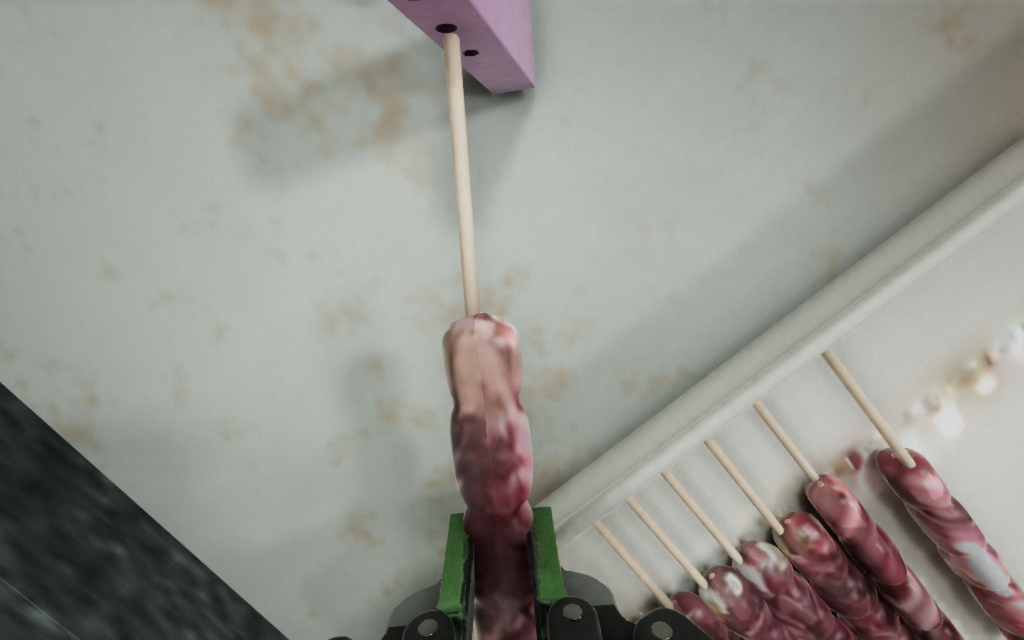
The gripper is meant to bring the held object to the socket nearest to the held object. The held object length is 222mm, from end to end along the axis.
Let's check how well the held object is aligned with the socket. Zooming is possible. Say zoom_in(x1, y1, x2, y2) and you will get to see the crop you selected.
zoom_in(380, 0, 530, 150)
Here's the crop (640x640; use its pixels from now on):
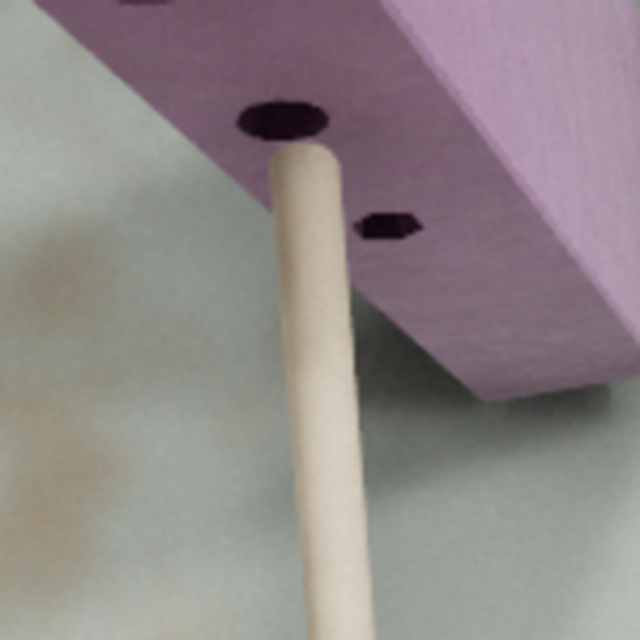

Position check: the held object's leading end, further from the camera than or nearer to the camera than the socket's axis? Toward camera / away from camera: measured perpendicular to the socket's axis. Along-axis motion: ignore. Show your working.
Leading end at (302, 154), socket at (282, 121)
Gap along the axis ≈ 2.5 mm
Pushed straight in, it lands at (298, 109)
Its miss has a component of 11.8 px nearer to the camera
Scale that way ≈ 7.62 px/mm
Offset = 11.8 / 7.62 = 1.5 mm
So: nearer

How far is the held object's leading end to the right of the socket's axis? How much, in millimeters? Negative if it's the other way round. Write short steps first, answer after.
Leading end at (302, 154), socket at (282, 121)
Gap along the axis ≈ 2.5 mm
Pushed straight in, it lands at (298, 109)
Its miss has a component of 16.8 px to the right
Scale that way ≈ 16.73 px/mm
Offset = 16.8 / 16.73 = 1.0 mm
So: 1.0

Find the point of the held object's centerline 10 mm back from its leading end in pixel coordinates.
(320, 335)

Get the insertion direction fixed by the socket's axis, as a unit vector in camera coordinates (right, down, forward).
[-0.07, -0.98, -0.20]

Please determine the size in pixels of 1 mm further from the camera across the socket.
7.5

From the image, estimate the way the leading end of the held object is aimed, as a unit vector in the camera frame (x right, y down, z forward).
[-0.08, -0.98, -0.19]

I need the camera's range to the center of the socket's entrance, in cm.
13.7 cm

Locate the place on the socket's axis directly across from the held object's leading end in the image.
(287, 166)
